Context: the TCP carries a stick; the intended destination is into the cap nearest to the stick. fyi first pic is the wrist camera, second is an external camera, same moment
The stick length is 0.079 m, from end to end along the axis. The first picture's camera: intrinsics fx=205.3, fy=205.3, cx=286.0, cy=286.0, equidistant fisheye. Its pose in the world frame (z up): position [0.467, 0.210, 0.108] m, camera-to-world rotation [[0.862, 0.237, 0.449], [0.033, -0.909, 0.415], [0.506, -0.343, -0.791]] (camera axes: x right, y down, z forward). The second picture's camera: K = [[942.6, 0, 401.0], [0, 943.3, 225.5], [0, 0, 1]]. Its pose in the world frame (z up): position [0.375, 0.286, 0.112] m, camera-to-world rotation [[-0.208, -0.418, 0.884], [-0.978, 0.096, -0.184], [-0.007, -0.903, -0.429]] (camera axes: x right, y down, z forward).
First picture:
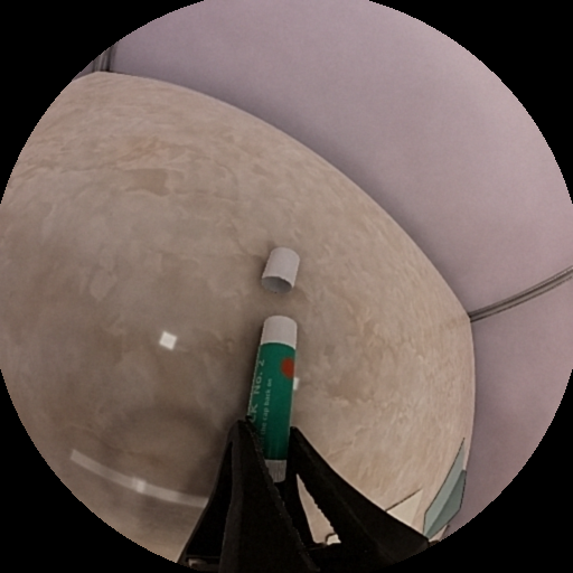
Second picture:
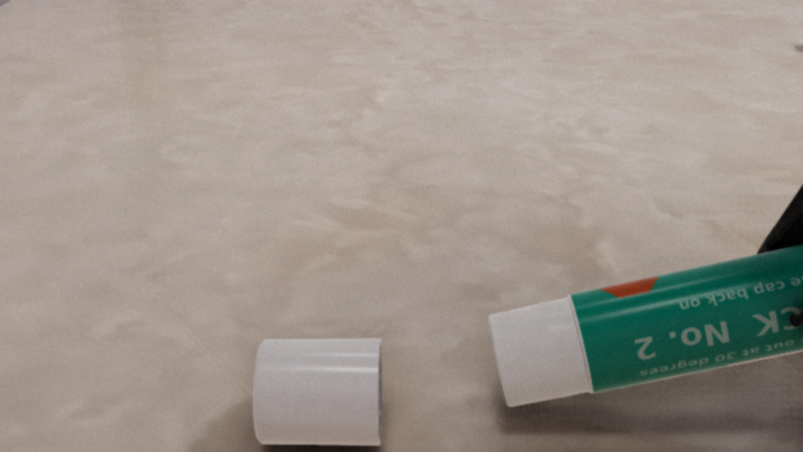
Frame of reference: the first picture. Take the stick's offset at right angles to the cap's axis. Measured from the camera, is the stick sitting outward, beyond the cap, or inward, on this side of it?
Outward

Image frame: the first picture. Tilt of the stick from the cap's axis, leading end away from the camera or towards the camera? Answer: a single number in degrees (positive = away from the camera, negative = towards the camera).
12.6

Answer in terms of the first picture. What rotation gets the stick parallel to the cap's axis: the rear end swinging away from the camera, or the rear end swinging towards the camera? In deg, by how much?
12.6° away

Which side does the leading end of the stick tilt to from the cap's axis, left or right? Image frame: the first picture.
left
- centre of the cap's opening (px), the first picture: (276, 285)
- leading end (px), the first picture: (280, 324)
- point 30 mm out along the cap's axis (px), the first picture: (262, 332)
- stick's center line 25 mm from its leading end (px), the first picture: (275, 367)
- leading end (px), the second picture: (498, 361)
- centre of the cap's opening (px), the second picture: (380, 391)
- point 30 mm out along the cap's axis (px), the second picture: (543, 392)
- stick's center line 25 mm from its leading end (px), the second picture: (628, 333)
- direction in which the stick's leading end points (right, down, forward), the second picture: [-0.97, 0.22, 0.11]
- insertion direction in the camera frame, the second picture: [-1.00, 0.00, 0.01]
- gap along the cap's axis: 22 mm
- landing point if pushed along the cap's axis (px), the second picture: (381, 360)
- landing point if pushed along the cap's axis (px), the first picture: (289, 290)
